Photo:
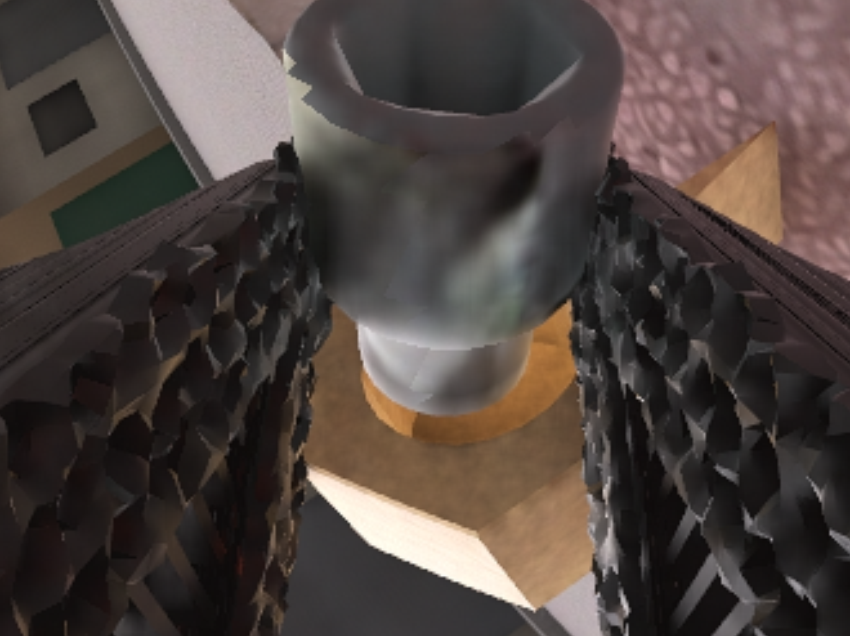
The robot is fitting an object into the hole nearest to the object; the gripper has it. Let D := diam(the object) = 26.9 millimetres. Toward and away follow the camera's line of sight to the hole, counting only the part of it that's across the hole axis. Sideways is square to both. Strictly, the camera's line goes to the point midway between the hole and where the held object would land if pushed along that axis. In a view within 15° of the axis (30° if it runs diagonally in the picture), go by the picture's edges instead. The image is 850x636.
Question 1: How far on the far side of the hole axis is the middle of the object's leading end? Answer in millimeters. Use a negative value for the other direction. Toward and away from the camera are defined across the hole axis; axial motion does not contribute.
-8.5
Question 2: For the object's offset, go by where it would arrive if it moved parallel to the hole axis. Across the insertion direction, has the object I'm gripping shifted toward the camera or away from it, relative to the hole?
It has shifted toward the camera.
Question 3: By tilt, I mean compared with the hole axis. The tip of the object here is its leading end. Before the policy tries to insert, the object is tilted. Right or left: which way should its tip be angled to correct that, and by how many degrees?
Right, 16 degrees
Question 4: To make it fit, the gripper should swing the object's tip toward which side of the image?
Right
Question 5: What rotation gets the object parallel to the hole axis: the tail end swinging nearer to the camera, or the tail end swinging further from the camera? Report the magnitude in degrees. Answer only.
Further, 12°
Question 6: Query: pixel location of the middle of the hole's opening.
(471, 345)
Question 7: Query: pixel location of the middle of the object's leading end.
(445, 346)
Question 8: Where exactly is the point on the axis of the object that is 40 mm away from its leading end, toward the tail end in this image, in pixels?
(454, 62)
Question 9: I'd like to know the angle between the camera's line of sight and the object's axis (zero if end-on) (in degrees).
34°
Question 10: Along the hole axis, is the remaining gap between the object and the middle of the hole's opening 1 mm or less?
No
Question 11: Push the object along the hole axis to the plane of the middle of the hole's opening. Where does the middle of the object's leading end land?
(472, 398)
